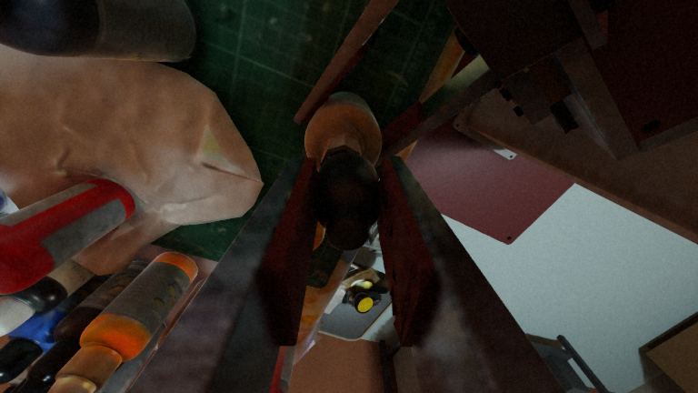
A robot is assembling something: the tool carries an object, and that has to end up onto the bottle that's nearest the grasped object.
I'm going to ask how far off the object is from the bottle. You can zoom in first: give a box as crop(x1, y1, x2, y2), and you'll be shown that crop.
crop(250, 120, 400, 270)
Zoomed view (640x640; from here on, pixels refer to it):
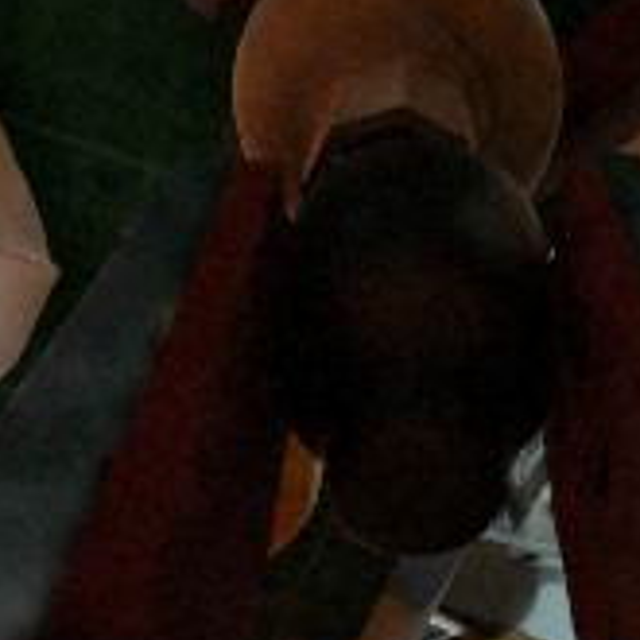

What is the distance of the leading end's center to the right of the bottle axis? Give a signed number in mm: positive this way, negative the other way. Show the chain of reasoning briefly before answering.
Leading end at (415, 253), bottle at (394, 197)
Gap along the axis ≈ 4.9 mm
Pushed straight on, it lands at (415, 228)
Its miss has a component of 21.3 px to the right
Scale that way ≈ 12.42 px/mm
Offset = 21.3 / 12.42 = 1.7 mm
Answer: +1.7

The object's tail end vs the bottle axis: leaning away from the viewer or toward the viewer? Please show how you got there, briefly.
If it were straight, the object would be seen about 24° from end-on
It's seen about 30° from end-on
Its tail end leans 30 - 24 = 6° away from the viewer, so its leading end points toward the viewer
Answer: away

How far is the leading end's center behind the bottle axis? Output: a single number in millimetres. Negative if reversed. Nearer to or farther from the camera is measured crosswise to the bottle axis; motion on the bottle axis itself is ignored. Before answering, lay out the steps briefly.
Leading end at (415, 253), bottle at (394, 197)
Gap along the axis ≈ 4.9 mm
Pushed straight on, it lands at (415, 228)
Its miss has a component of 30.6 px away from the viewer
Scale that way ≈ 11.59 px/mm
Offset = 30.6 / 11.59 = 2.6 mm
Answer: +2.6
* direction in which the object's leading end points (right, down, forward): [0.00, -0.56, 0.83]
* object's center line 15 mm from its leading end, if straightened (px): (415, 349)
